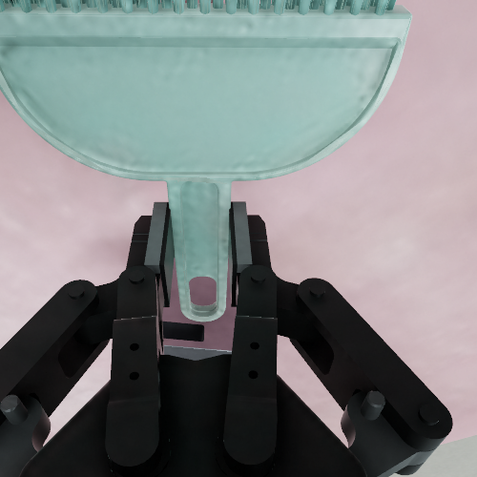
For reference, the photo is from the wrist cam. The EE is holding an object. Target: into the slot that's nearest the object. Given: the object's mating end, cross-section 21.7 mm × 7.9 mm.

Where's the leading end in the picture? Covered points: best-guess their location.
[203, 316]

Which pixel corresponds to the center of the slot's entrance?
[180, 331]

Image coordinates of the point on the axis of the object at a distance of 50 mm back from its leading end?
[201, 237]

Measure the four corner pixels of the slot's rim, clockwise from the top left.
[158, 320], [204, 325], [204, 341], [156, 337]

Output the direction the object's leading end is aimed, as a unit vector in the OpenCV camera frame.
[-0.01, 0.69, 0.72]

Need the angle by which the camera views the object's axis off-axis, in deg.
40.7 degrees

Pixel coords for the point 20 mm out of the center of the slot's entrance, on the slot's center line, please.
[184, 306]

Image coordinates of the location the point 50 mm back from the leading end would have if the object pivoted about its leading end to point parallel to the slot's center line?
[219, 237]

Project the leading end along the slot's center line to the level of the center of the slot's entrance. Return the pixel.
[197, 349]

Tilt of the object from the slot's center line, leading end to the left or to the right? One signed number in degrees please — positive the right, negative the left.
8.5

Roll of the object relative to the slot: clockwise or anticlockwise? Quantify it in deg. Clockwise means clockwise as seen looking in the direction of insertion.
anticlockwise, 0.3 degrees

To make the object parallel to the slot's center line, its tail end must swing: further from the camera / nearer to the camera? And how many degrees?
further, 1.2 degrees

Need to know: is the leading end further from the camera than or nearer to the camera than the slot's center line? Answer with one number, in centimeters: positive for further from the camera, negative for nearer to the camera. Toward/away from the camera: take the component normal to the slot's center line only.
-1.07

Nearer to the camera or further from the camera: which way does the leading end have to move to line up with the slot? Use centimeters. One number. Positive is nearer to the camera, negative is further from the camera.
-1.07
